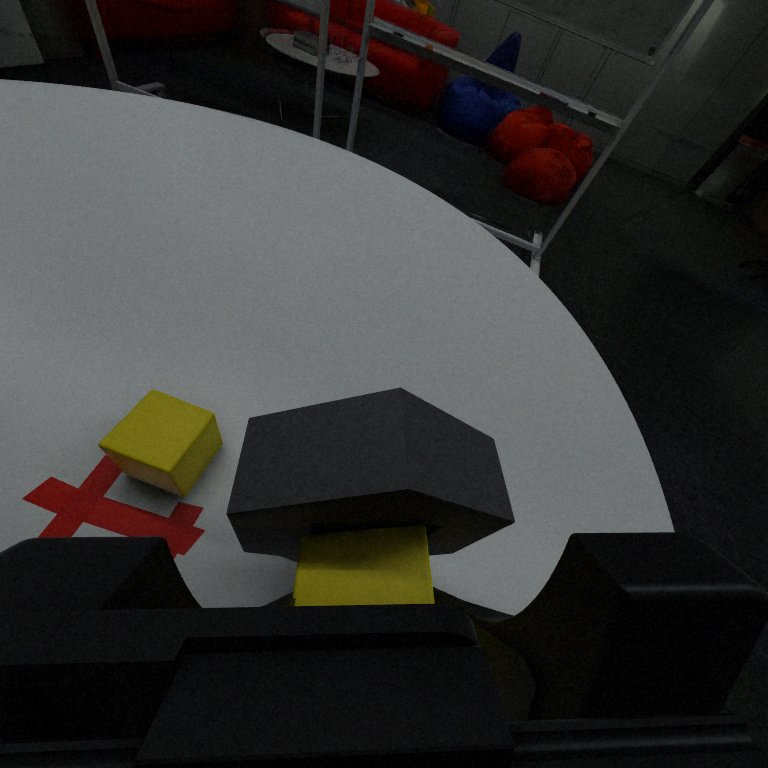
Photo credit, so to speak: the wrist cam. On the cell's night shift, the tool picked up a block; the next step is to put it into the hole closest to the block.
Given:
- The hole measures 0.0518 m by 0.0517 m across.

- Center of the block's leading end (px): (369, 549)
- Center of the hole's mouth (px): (367, 539)
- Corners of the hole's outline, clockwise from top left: (312, 522), (442, 525), (406, 551), (305, 550)
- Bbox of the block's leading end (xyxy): [299, 523, 425, 570]
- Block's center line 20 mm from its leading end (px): (369, 602)
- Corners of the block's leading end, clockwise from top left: (299, 532), (425, 523), (424, 563), (325, 570)
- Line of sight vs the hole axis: 78 degrees
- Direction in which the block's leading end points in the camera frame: [-0.04, -0.71, 0.70]
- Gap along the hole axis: 4.1 mm
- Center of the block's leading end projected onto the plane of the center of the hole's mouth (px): (369, 539)
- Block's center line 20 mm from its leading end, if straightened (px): (369, 603)
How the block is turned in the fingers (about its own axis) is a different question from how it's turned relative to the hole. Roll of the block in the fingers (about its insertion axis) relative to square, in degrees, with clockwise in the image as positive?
-8°
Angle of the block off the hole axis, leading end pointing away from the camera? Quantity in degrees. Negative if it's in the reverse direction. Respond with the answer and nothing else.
+8
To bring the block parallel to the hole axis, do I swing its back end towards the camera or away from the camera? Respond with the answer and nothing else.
Away
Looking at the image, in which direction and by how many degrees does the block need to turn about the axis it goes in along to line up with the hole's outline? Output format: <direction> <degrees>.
clockwise 18
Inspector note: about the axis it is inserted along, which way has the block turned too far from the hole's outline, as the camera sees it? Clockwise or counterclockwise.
counterclockwise
